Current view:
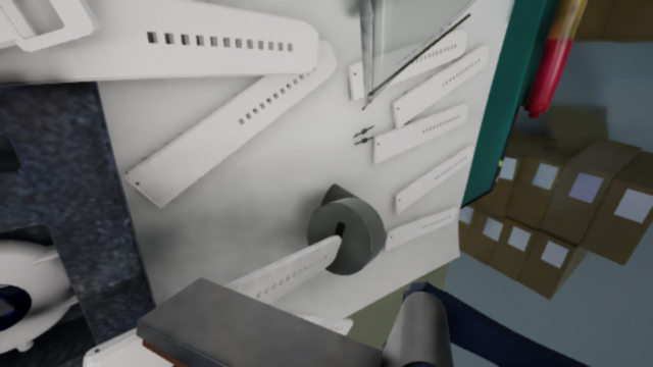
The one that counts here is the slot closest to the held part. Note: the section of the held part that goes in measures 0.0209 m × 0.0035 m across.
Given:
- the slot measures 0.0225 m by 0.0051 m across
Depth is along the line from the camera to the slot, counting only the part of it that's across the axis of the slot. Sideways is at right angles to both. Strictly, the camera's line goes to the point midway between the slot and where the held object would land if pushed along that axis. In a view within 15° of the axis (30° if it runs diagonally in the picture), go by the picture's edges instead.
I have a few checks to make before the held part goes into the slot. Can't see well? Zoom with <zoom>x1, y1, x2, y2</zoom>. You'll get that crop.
<zoom>250, 180, 390, 320</zoom>
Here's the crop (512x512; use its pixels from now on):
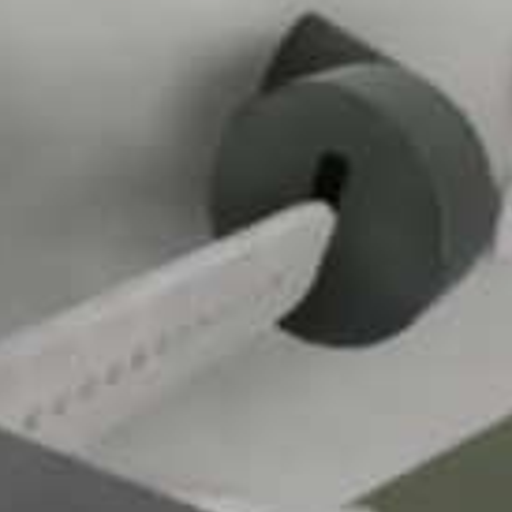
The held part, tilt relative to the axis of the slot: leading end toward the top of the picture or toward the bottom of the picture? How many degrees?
1° down
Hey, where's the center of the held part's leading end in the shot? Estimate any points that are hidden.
(321, 244)
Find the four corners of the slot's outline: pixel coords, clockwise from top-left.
(324, 147), (352, 160), (312, 283), (286, 268)
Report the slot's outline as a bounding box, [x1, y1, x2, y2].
[286, 147, 352, 283]
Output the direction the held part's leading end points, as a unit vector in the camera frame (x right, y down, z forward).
[0.52, -0.09, 0.85]
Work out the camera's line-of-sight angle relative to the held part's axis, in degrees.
34
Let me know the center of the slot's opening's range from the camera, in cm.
17.2 cm
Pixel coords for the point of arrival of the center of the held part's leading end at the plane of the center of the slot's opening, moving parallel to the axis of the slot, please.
(324, 242)
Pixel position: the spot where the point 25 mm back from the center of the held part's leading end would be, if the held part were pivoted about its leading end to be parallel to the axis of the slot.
(237, 294)
